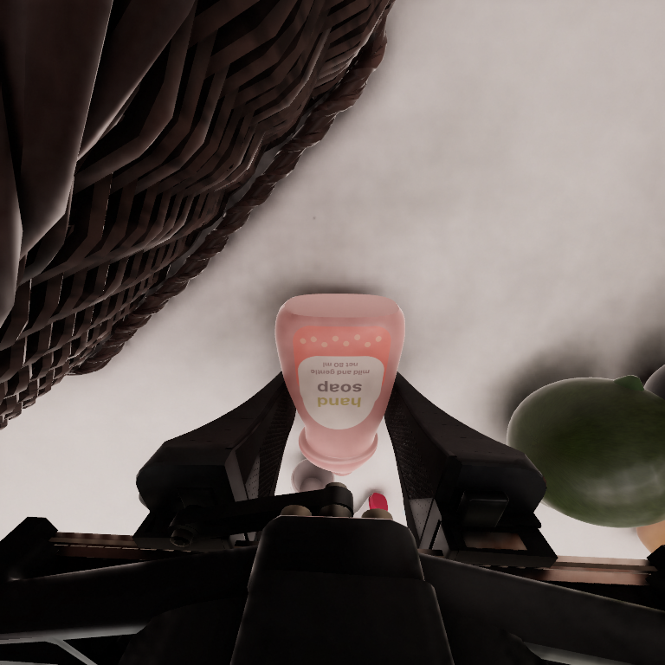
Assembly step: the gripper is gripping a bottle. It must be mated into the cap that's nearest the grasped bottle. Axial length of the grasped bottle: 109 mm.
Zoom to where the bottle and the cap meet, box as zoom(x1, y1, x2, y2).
zoom(220, 370, 410, 560)
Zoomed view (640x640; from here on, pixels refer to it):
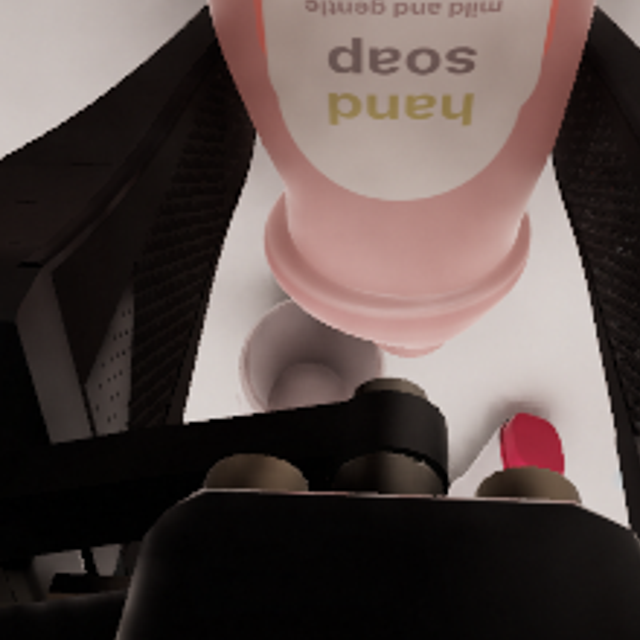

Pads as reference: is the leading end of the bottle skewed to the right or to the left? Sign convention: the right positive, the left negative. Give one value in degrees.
-1

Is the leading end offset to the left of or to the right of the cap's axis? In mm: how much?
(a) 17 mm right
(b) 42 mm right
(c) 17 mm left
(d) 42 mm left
a

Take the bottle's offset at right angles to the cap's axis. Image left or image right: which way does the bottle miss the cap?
Image right

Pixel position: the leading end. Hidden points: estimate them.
(408, 306)

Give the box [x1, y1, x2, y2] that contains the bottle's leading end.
[359, 260, 457, 358]

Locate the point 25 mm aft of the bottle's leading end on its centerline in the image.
(412, 223)

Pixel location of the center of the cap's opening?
(313, 358)

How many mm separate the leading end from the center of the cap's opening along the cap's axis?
12 mm

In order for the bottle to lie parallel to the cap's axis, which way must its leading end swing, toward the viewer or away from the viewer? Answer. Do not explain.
Toward

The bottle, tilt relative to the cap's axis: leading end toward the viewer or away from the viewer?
Away

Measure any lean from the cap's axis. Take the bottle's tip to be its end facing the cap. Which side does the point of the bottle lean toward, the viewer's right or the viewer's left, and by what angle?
The viewer's right, 5°

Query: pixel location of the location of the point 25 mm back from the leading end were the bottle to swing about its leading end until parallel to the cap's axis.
(425, 206)

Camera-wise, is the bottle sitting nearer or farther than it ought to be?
farther

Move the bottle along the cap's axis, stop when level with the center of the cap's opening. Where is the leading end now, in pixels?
(401, 348)

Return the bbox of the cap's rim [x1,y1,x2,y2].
[250, 302, 374, 424]

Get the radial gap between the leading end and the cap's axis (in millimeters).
18
